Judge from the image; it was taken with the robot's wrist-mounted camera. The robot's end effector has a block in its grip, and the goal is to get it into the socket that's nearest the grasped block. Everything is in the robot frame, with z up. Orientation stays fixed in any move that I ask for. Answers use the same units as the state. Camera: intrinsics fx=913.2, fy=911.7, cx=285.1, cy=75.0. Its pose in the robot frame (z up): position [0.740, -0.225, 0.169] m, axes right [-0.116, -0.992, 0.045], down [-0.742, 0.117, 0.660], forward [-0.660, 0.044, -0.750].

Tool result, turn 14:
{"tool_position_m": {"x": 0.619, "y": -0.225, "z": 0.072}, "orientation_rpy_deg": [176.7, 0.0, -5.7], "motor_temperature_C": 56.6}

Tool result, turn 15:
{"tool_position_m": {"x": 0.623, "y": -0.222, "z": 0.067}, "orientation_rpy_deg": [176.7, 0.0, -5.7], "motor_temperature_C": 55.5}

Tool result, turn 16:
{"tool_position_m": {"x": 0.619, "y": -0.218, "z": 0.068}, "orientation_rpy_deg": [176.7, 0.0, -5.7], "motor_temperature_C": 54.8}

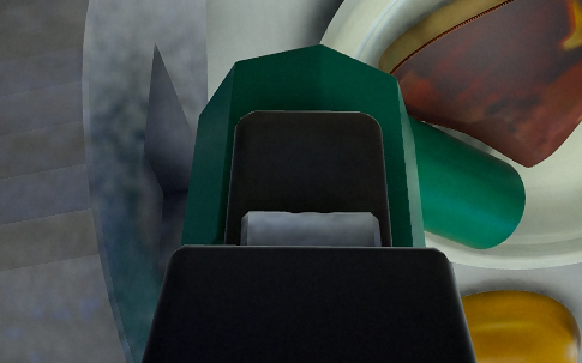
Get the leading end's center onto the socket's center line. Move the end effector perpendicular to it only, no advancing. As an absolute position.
{"x": 0.622, "y": -0.218, "z": 0.064}
